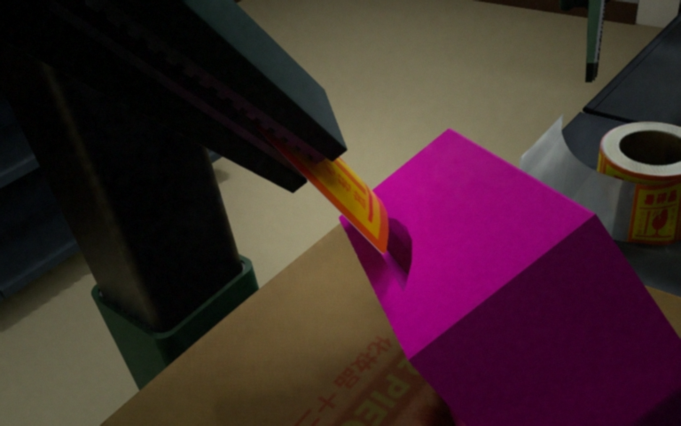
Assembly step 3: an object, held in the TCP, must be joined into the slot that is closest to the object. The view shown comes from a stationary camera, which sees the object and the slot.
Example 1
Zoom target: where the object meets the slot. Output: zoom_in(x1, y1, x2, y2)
zoom_in(260, 90, 510, 340)
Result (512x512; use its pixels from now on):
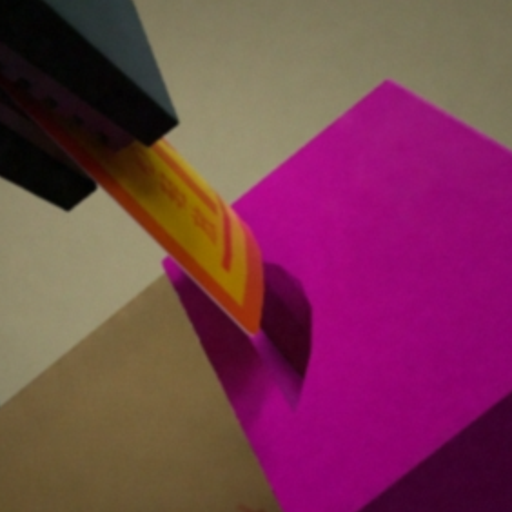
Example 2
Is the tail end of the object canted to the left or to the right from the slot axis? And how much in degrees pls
Left, 4 deg
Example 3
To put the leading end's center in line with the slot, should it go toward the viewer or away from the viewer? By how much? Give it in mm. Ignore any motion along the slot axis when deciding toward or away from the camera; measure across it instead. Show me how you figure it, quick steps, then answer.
Leading end at (229, 246), slot at (271, 304)
Gap along the axis ≈ 6.1 mm
Pushed straight in, it lands at (256, 279)
Its miss has a component of 29.1 px away from the viewer
Scale that way ≈ 2.99 px/mm
Offset = 29.1 / 2.99 = 9.7 mm
So: Toward, 9.7 mm
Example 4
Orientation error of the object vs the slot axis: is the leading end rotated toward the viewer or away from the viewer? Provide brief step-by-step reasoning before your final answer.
Leading end at (229, 246)
10 mm back along its center line: (180, 196)
If it were straight, that would be at (183, 191)
The difference has a component of 1.0 px toward the viewer
At about 2.34 px/mm, that's 1.0 / 2.34 = 0.4 mm
Its tail end leans asin(0.4 / 10) = 2° that way, so its leading end points away from the viewer
So: Away
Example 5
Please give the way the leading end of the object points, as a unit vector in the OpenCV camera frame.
[0.66, 0.66, 0.36]
